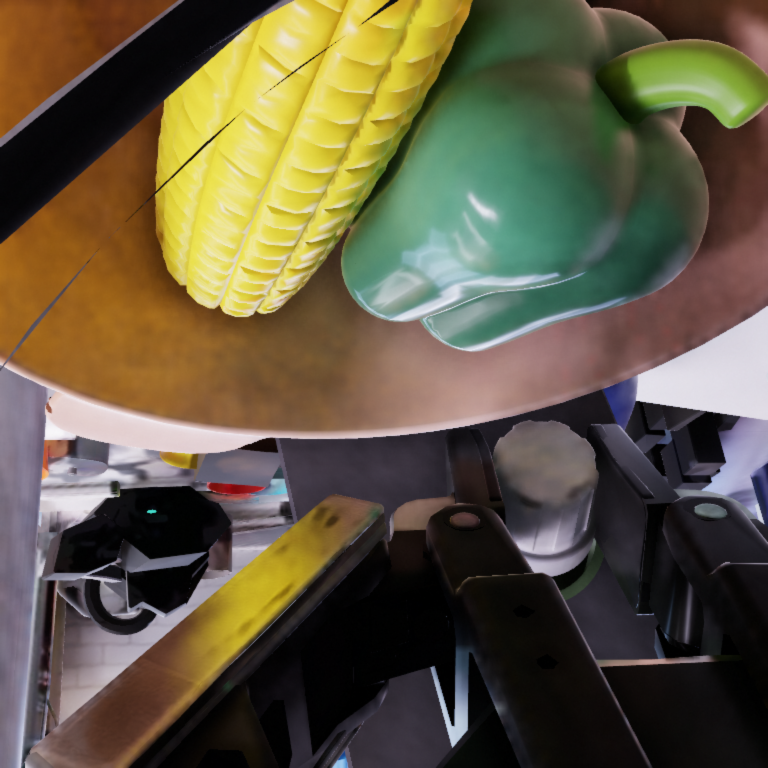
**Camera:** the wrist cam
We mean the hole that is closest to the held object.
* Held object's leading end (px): (533, 522)
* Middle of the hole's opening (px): (531, 529)
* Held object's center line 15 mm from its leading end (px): (541, 486)

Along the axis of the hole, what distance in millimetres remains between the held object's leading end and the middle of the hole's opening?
Unclear from nearly end-on: about 2 to 21 mm. A look from the side would settle it.
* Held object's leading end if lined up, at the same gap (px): (533, 522)
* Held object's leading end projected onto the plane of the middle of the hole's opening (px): (532, 529)

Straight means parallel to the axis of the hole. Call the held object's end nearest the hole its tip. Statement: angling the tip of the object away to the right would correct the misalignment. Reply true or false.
true

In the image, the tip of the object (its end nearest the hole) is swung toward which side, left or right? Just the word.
left

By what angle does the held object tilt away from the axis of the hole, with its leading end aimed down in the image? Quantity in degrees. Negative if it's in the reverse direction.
15

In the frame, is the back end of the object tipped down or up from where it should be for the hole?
up

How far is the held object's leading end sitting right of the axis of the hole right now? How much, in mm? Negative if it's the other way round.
0.1
